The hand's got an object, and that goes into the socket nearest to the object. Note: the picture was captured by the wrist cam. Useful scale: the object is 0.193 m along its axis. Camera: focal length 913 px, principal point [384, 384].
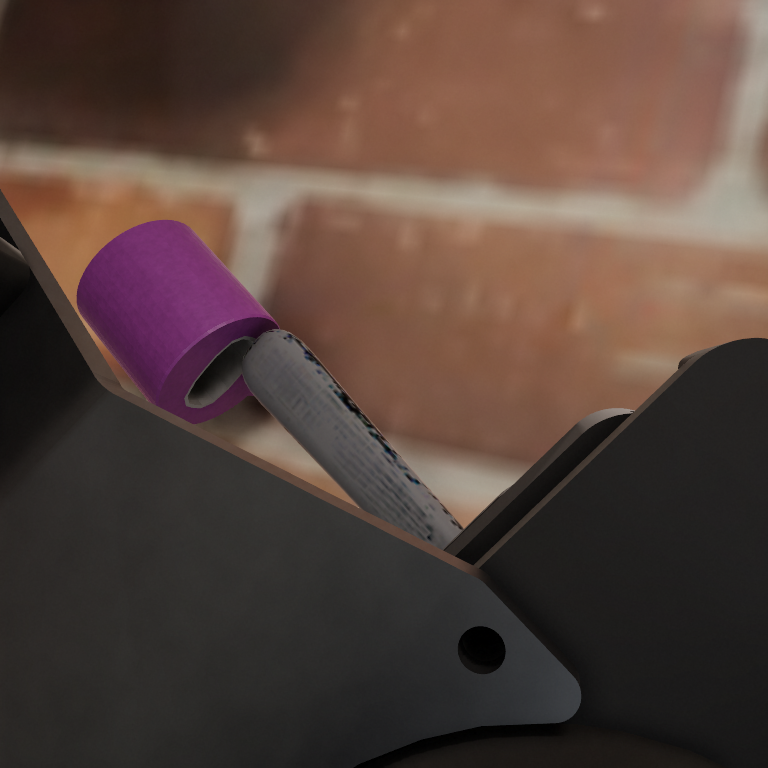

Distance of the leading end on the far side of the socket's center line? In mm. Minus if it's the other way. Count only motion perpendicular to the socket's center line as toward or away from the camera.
-2.6
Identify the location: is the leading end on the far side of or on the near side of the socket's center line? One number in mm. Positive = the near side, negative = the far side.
+2.6
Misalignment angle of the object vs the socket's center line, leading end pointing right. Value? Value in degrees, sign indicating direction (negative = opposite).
0
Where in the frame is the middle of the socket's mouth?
[222, 372]
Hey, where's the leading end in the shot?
[257, 345]
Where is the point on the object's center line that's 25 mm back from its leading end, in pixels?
[329, 425]
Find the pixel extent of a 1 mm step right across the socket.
4.7
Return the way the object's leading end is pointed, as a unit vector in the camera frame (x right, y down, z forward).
[-0.64, -0.67, 0.39]
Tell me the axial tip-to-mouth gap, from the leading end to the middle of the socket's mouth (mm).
1.8
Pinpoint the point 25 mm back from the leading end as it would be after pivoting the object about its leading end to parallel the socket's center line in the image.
[329, 426]
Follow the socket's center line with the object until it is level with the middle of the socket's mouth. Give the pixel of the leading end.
[252, 339]
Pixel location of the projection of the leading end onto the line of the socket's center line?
[227, 378]
